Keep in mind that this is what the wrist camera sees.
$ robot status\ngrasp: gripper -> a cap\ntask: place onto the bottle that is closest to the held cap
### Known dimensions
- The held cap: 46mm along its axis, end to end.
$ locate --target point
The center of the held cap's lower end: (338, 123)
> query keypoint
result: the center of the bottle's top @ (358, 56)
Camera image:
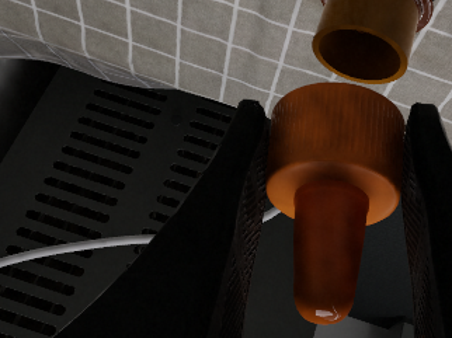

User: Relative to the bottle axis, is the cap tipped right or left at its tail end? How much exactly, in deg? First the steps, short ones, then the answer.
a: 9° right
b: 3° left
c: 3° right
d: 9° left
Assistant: Leading end at (338, 123)
30 mm back along its center line: (327, 241)
If it were straight, that would be at (302, 244)
The difference has a component of 23.1 px right
At about 4.81 px/mm, that's 23.1 / 4.81 = 4.8 mm
Its tail end leans asin(4.8 / 30) = 9° that way, so its leading end points left
Answer: a
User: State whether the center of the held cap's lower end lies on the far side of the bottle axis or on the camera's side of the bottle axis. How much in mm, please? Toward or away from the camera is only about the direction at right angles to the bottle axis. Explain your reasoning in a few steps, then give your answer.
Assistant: Leading end at (338, 123), bottle at (358, 56)
Gap along the axis ≈ 20.1 mm
Pushed straight on, it lands at (357, 56)
Its miss has a component of 0.5 px away from the camera
Scale that way ≈ 2.18 px/mm
Offset = 0.5 / 2.18 = 0.2 mm
Answer: Far side, 0.2 mm
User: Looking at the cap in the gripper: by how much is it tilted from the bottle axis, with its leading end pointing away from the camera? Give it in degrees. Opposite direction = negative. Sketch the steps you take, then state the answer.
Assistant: If it were straight, the cap would be seen about 62° from end-on
It's seen about 54° from end-on
Its tail end leans 62 - 54 = 8° towards the camera, so its leading end points away from the camera
Answer: 8
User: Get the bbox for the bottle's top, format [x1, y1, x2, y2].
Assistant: [311, 25, 407, 84]
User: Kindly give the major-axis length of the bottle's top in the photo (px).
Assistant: 99 px
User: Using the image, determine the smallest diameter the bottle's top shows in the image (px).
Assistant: 55 px
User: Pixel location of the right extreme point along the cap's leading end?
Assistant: (403, 134)
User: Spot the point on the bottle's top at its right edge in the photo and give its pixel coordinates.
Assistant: (406, 70)
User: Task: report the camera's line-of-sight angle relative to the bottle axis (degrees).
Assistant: 56°
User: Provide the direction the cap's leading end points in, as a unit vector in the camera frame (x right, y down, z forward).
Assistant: [0.08, -0.72, 0.69]
